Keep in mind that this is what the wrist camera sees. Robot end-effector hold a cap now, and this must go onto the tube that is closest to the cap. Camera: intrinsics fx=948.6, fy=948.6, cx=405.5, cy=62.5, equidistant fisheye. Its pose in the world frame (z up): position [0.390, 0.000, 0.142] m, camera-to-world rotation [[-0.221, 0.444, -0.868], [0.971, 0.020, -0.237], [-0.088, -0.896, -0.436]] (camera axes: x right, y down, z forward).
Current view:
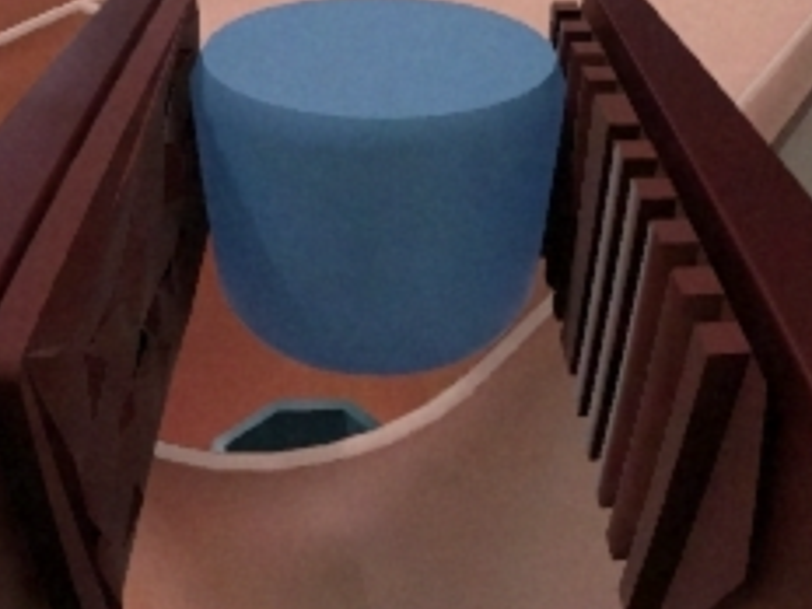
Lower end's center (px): (376, 284)
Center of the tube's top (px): (302, 470)
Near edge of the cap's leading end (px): (405, 381)
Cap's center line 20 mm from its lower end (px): (379, 58)
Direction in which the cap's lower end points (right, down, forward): [-0.02, 0.93, 0.35]
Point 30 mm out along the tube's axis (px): (244, 225)
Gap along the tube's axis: 22.3 mm
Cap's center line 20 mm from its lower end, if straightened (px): (347, 69)
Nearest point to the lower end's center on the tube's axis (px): (260, 299)
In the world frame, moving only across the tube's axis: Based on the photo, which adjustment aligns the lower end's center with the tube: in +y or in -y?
-y
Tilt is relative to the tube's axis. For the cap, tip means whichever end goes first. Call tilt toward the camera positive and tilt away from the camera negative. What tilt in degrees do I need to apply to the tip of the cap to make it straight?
-4°
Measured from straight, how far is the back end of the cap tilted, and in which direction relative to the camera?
4°, away from the camera
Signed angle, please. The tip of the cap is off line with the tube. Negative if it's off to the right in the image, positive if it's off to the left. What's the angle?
7°
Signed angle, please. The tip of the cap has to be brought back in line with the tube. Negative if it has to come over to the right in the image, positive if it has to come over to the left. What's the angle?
-7°
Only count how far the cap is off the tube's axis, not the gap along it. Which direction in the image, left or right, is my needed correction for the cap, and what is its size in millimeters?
Left, 9.7 mm
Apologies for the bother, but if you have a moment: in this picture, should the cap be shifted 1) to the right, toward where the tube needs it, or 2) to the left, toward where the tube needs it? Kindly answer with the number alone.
2
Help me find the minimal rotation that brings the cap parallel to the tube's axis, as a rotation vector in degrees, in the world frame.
[5, 6, 0]
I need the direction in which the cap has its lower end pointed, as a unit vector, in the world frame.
[0.11, -0.09, -0.99]
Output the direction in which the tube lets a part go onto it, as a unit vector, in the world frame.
[0.00, 0.00, -1.00]
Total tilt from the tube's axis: 8 degrees
